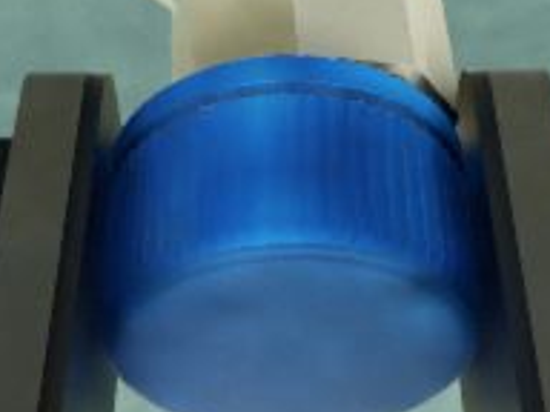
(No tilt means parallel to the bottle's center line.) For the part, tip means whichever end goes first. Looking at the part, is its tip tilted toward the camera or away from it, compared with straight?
away

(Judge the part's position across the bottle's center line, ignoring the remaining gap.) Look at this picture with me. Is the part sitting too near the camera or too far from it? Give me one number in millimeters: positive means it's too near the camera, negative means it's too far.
-1.1 mm

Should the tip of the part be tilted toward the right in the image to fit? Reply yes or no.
no

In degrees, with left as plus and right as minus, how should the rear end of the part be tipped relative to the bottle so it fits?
-3°

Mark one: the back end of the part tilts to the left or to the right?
left

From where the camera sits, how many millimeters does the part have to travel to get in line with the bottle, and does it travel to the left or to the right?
2.9 mm, to the right

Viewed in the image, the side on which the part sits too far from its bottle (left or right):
Left

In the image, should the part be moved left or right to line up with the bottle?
Right
